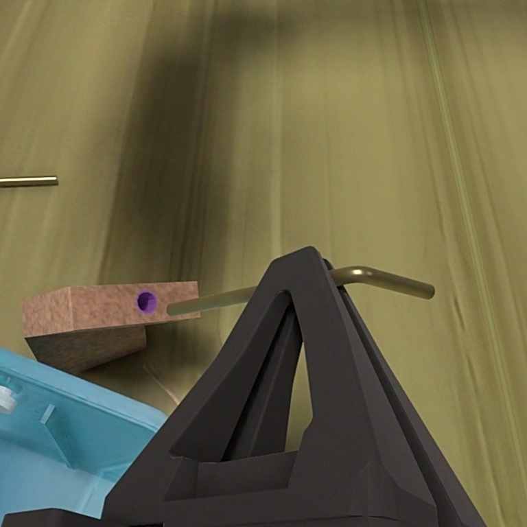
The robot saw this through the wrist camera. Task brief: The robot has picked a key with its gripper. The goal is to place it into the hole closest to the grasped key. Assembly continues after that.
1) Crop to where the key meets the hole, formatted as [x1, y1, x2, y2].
[110, 220, 250, 360]
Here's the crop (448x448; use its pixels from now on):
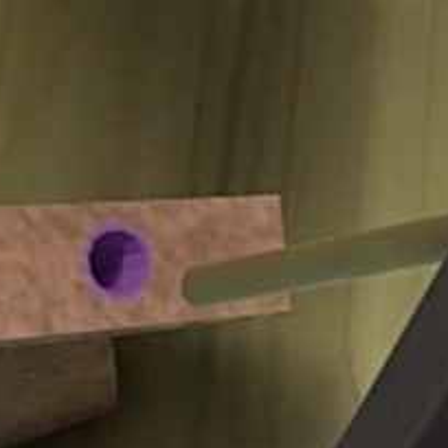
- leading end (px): (197, 287)
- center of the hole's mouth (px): (117, 261)
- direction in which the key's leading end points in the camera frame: [-0.78, 0.18, 0.60]
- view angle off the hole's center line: 31 degrees
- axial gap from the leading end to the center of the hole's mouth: 14 mm
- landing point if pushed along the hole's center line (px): (126, 298)
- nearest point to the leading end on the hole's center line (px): (187, 248)
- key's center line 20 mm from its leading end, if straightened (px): (312, 268)
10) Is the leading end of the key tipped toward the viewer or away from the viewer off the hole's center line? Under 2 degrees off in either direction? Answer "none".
toward
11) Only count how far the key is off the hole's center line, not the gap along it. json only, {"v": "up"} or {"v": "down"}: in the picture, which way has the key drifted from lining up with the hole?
{"v": "down"}
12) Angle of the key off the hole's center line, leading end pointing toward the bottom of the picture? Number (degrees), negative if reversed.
1
